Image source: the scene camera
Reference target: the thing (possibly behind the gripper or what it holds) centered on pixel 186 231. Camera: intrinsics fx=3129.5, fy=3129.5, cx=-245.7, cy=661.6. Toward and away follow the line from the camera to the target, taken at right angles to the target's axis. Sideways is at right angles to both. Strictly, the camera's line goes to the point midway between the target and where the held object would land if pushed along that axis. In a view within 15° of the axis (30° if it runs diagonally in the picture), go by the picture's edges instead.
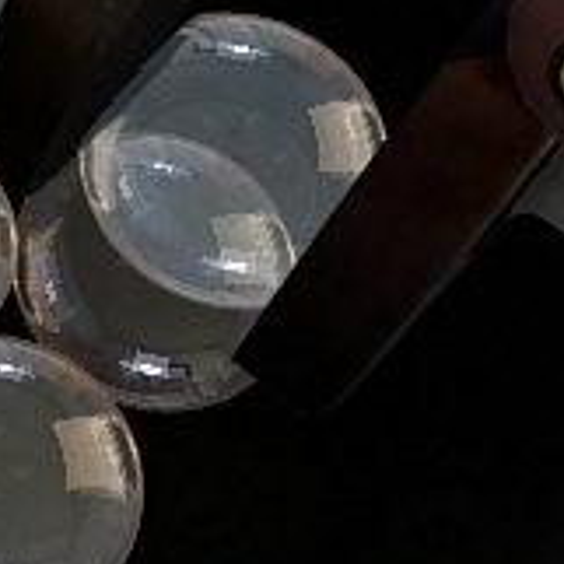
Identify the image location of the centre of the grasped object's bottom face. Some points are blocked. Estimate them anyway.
[219, 186]
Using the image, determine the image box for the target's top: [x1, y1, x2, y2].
[100, 150, 271, 313]
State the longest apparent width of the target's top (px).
180 px
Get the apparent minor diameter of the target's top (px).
151 px
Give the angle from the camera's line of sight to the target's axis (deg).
34 degrees
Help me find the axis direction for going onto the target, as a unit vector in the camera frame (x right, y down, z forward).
[-0.23, 0.32, 0.92]
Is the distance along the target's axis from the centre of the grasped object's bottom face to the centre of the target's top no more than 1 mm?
No
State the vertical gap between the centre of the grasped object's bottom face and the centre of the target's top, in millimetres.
5.4 mm
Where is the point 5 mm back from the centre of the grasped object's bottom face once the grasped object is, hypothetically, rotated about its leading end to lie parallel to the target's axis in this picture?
[249, 148]
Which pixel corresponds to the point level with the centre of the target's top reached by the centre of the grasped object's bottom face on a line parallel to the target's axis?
[188, 225]
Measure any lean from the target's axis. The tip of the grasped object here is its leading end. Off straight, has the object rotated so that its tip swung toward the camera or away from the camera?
Away from the camera
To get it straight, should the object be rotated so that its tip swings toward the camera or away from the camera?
Toward the camera
